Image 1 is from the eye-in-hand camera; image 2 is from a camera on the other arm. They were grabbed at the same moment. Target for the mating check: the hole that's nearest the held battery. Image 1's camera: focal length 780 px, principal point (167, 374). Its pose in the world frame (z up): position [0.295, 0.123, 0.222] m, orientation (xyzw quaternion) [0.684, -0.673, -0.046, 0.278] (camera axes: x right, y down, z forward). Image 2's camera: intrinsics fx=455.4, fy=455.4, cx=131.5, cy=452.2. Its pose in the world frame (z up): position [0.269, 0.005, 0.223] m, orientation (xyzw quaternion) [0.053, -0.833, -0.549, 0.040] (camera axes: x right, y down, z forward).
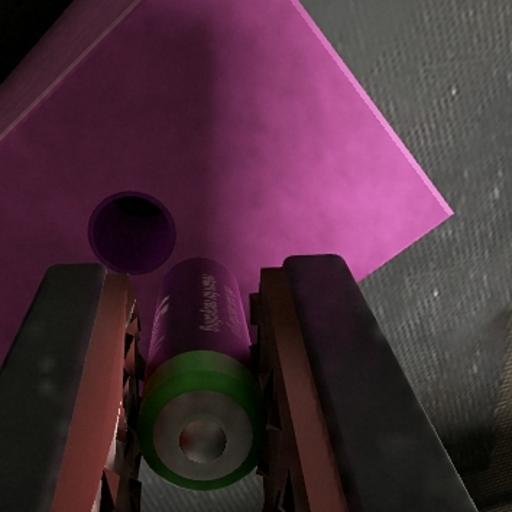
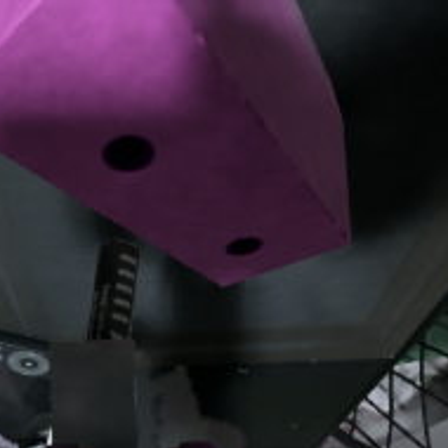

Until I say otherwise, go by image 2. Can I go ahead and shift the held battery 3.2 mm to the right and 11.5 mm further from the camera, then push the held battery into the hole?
Not yet. Swing the held battery's rear end 10° to the right, pivoting on its leading end. Then make that move, and slide it straight in.
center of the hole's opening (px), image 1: (131, 234)
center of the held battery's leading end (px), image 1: (198, 295)
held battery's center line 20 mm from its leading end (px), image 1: (200, 343)
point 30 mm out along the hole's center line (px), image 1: (114, 313)
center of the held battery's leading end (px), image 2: (120, 249)
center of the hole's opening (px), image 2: (128, 154)
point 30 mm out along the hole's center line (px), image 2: (133, 263)
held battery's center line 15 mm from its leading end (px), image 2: (112, 310)
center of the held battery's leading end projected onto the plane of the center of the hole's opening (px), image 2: (114, 122)
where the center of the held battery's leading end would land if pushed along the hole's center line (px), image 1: (200, 213)

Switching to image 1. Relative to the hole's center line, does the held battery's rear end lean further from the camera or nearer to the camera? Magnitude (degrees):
10° nearer

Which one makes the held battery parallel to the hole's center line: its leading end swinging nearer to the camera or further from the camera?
nearer
